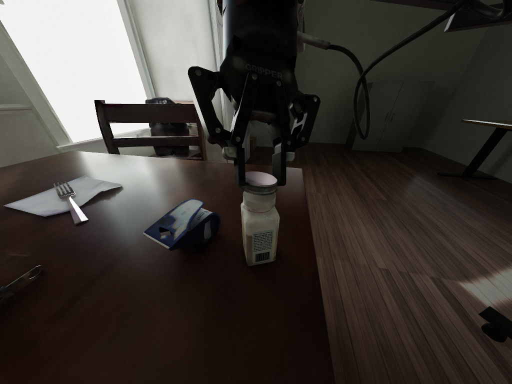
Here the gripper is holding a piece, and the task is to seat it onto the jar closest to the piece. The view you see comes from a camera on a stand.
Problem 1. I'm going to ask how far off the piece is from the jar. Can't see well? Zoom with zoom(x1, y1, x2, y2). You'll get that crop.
zoom(200, 130, 300, 230)
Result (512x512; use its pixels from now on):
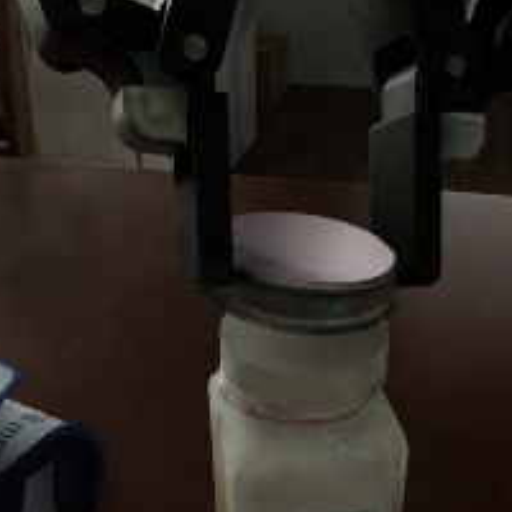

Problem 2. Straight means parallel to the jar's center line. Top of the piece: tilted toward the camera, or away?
Away

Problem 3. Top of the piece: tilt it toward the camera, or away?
Toward

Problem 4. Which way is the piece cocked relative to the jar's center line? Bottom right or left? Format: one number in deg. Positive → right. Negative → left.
-7

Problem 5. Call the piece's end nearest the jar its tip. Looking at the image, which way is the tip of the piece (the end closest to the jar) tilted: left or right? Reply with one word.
left
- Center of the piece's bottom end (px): [296, 289]
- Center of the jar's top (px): [304, 326]
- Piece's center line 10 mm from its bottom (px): [302, 247]
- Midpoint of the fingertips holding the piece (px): [310, 293]
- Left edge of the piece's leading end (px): [196, 276]
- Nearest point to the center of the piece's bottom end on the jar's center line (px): [304, 290]
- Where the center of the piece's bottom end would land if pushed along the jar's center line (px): [295, 324]
